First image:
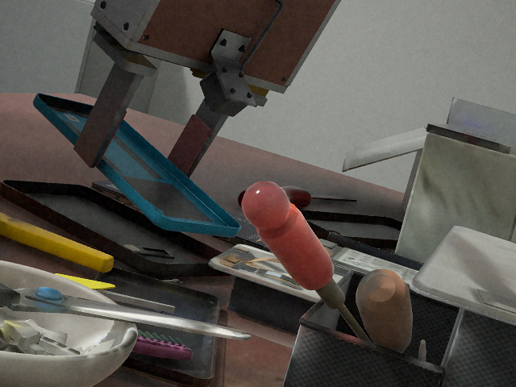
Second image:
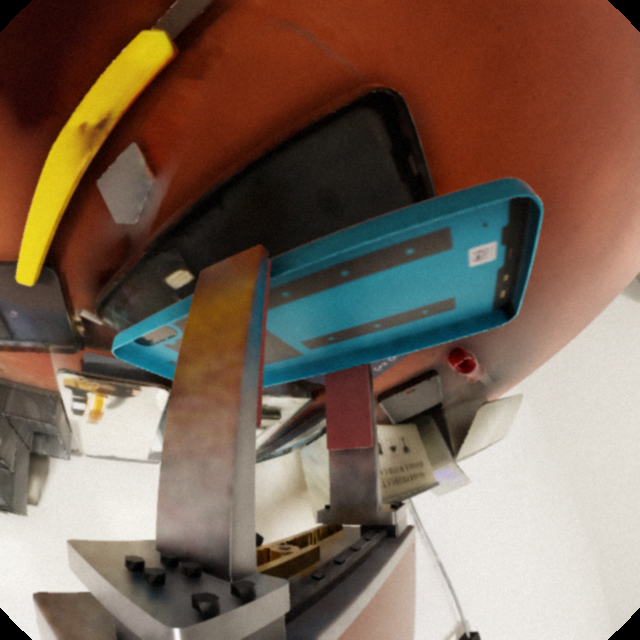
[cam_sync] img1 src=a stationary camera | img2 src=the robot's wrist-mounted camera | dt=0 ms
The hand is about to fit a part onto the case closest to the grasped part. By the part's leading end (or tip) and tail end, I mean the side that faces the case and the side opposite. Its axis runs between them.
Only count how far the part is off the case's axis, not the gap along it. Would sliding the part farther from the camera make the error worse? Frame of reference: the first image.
Yes
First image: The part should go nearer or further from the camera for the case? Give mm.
Nearer, 12.7 mm.
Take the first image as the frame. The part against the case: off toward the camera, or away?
away
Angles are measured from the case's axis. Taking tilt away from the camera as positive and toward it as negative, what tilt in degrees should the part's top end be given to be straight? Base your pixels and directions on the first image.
+8°
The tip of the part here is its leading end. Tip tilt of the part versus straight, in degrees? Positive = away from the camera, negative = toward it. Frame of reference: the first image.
+8°
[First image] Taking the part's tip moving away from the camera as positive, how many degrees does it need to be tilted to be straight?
-8°
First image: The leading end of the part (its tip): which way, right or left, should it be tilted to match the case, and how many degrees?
Right, 12°
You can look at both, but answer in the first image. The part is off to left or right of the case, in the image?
Right
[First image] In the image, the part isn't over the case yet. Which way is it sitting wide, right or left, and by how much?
Right, 1.6 mm
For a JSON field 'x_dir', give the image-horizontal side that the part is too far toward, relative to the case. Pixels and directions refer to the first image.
right
